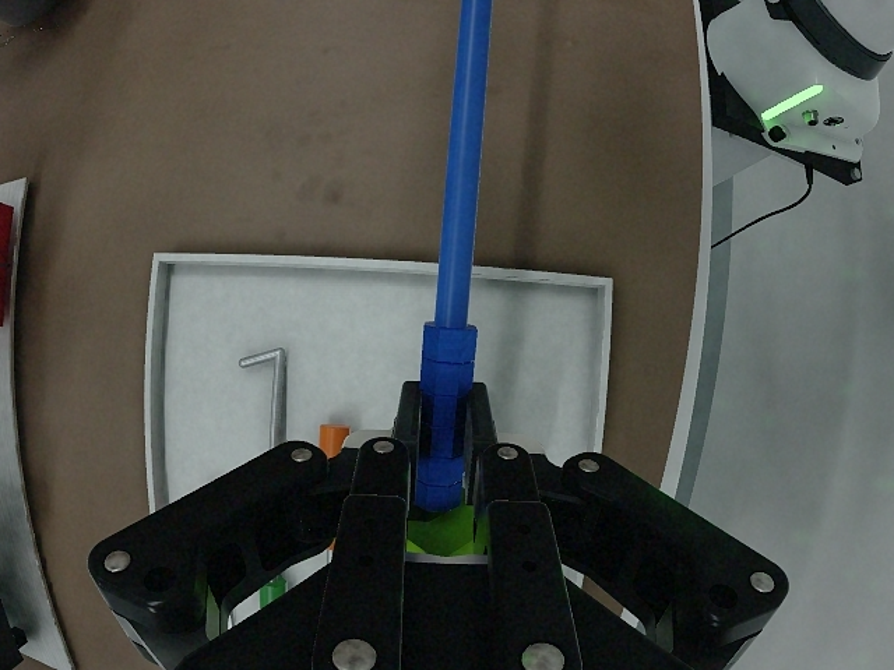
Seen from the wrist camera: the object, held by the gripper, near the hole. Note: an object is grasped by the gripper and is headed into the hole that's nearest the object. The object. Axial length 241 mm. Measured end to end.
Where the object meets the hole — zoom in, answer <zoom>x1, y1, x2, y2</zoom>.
<zoom>330, 330, 550, 550</zoom>
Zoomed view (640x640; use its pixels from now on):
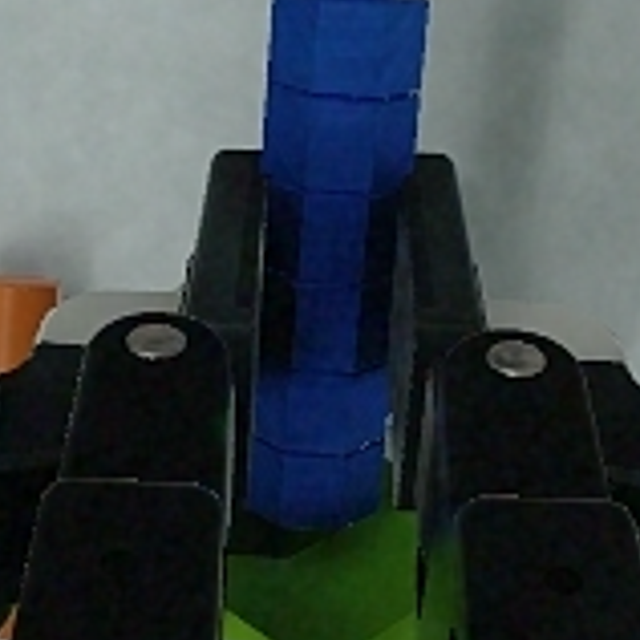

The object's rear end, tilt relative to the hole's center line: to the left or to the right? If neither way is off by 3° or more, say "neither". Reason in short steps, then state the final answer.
Leading end at (308, 495)
50 mm back along its center line: (342, 81)
If it were straight, that would be at (334, 89)
The difference has a component of 9.2 px to the right
At about 9.61 px/mm, that's 9.2 / 9.61 = 1.0 mm
Its rear end leans asin(1.0 / 50) = 1° that way, so its leading end points to the left
So: neither

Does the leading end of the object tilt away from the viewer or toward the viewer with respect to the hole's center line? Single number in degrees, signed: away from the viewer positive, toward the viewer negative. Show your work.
If it were straight, the object would be seen about 56° from end-on
It's seen about 60° from end-on
Its rear end leans 60 - 56 = 4° away from the viewer, so its leading end points toward the viewer
So: -4

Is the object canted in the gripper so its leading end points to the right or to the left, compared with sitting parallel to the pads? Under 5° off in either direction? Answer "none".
none

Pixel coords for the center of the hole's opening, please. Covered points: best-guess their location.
(255, 508)

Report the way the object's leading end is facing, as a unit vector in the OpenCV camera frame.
[-0.08, 0.98, 0.17]

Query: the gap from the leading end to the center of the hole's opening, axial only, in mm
1.3 mm

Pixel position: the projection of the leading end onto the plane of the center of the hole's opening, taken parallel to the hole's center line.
(307, 504)
